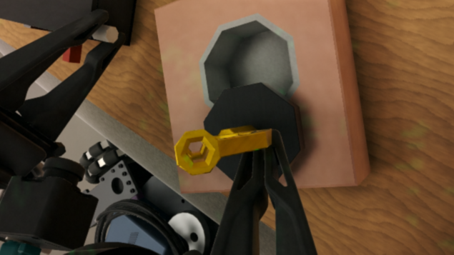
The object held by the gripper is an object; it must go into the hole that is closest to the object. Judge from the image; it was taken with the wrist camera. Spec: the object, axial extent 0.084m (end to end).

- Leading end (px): (256, 133)
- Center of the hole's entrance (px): (245, 72)
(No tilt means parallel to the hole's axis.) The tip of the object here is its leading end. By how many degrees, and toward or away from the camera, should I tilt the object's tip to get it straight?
5 degrees, toward the camera.
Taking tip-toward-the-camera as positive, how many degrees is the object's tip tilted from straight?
-5 degrees
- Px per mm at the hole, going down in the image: 2.0
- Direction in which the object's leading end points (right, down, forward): [0.43, -0.07, 0.90]
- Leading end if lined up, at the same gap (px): (243, 72)
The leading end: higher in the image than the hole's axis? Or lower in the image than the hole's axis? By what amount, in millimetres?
30.0 mm lower
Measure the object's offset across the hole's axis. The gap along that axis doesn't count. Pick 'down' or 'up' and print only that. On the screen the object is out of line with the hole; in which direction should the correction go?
up
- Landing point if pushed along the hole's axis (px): (258, 133)
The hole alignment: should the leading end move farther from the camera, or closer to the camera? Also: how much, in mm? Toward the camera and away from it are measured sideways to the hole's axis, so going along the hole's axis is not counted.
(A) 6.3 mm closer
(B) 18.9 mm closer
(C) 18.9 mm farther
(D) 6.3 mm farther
D
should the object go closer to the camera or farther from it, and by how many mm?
farther from the camera, 6.3 mm
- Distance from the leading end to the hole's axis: 30.6 mm
